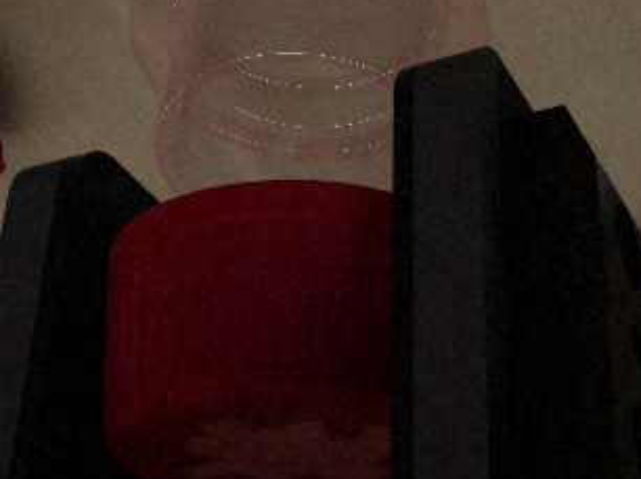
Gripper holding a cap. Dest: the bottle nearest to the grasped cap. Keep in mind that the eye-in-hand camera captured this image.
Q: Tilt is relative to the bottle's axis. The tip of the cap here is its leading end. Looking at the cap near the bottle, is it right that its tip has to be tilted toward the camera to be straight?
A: No
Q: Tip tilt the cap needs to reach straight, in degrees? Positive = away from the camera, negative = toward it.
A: +15°
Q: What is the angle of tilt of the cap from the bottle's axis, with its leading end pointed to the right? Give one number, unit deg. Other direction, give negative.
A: -4
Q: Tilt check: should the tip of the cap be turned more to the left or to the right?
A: right
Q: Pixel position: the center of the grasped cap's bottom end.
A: (291, 261)
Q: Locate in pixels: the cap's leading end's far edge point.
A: (282, 330)
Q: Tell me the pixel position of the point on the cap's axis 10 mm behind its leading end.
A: (291, 378)
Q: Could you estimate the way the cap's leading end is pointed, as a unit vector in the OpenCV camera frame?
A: [0.00, -0.90, 0.44]
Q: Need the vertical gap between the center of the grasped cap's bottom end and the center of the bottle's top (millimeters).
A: 11.4
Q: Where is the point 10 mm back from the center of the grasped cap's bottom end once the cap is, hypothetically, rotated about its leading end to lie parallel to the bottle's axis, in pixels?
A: (283, 362)
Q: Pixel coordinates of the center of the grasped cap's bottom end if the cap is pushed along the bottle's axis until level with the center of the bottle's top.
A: (300, 159)
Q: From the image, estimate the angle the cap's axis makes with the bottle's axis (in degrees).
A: 15
